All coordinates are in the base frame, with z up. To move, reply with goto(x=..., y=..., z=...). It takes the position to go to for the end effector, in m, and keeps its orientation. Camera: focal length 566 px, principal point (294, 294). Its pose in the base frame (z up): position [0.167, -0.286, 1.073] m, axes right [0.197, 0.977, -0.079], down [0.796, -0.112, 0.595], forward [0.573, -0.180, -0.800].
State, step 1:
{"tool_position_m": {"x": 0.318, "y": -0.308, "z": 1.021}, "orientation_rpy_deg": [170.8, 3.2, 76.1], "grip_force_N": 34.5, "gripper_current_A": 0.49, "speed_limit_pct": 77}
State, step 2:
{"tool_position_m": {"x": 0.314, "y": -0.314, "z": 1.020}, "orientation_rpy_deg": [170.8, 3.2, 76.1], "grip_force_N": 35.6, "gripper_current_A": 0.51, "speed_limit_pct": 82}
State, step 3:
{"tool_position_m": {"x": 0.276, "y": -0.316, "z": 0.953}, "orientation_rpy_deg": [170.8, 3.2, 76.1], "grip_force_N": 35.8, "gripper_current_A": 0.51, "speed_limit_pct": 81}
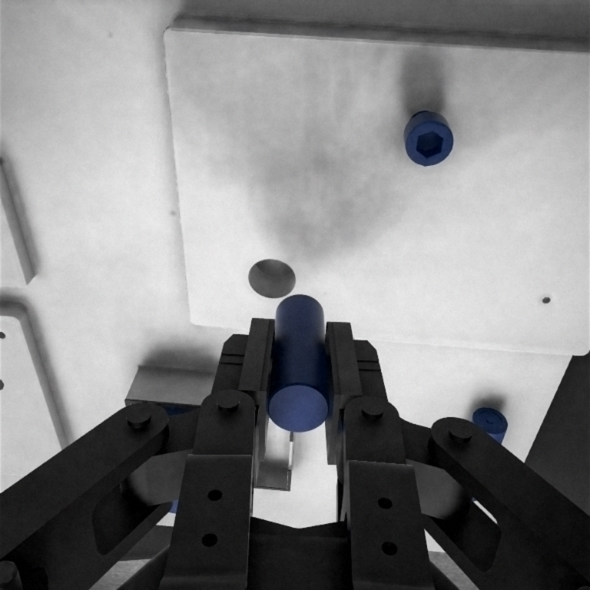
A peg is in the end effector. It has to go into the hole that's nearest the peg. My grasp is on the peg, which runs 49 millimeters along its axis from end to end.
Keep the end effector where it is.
goto(x=0.276, y=-0.316, z=0.953)
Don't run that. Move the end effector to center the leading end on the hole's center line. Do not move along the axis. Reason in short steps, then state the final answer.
Now at {"x": 0.276, "y": -0.316, "z": 0.953}
Move by {"x": -0.005, "y": -0.010, "z": 0.000}
x: 0.276 - 0.005 = 0.271
y: -0.316 - 0.010 = -0.326
z: 0.953 + 0.000 = 0.953
Answer: goto(x=0.271, y=-0.326, z=0.953)
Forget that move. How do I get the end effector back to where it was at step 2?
goto(x=0.314, y=-0.314, z=1.020)
